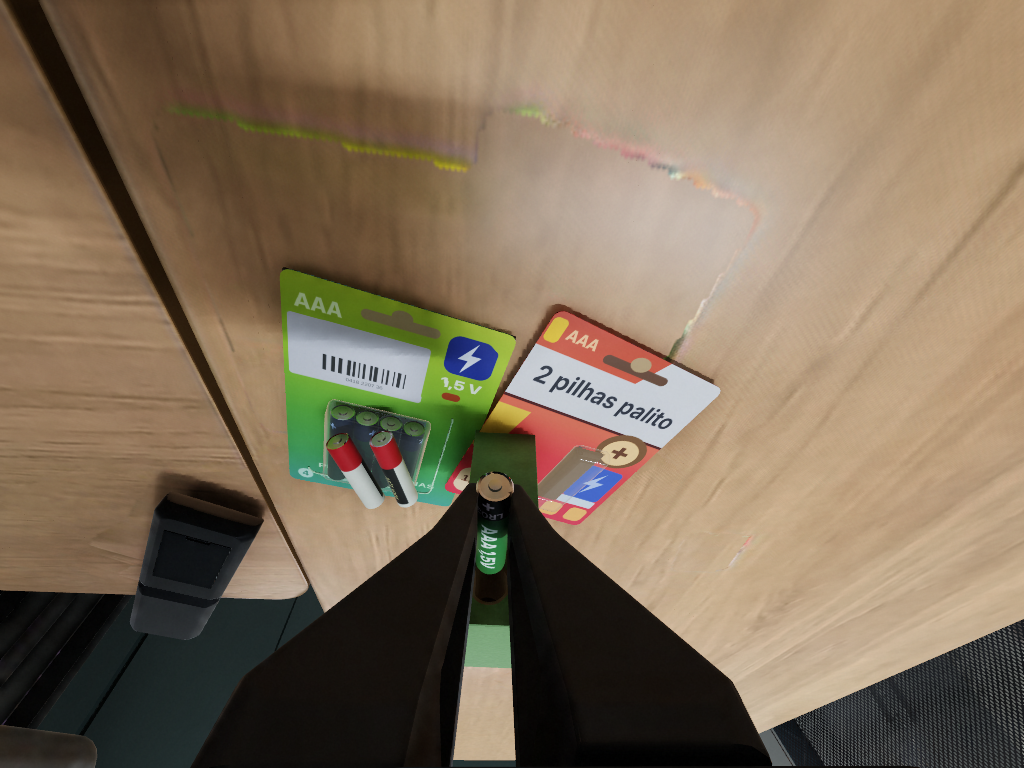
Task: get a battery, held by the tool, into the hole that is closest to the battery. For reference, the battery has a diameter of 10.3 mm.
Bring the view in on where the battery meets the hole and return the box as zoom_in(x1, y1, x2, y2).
zoom_in(430, 460, 600, 630)
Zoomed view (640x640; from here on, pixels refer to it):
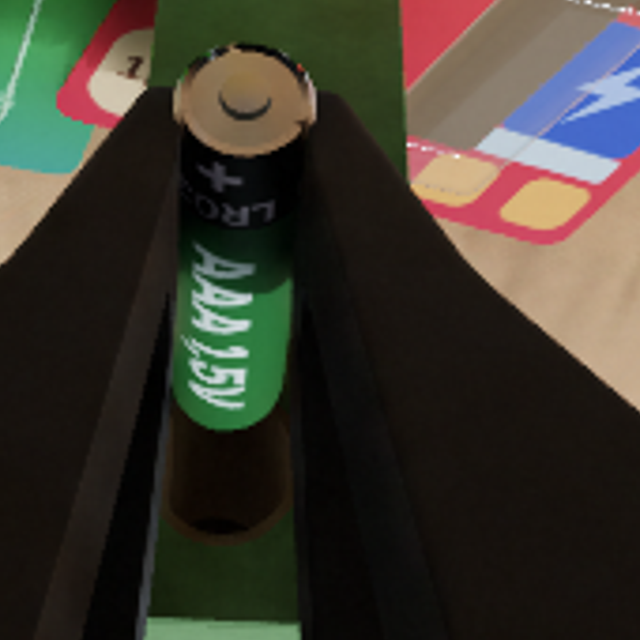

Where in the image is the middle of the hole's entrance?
[223, 460]

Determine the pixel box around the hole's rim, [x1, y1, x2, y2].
[153, 391, 293, 534]

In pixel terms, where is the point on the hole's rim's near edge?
[217, 534]

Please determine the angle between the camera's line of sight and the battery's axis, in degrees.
25

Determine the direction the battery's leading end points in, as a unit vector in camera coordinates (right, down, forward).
[-0.07, 0.76, 0.65]

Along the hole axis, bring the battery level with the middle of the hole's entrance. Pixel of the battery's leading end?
[226, 389]

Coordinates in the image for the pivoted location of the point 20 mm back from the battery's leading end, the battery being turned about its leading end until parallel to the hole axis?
[236, 255]

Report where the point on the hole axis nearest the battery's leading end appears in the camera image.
[225, 447]

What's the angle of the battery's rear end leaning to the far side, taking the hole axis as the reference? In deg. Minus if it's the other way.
-2

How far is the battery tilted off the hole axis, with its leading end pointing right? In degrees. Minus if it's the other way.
0

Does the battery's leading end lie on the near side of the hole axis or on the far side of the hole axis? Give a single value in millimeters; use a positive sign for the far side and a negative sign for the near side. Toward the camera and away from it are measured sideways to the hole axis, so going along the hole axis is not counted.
6

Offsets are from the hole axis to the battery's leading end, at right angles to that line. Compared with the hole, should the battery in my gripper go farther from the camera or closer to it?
It should go closer to the camera.

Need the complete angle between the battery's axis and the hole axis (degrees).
2
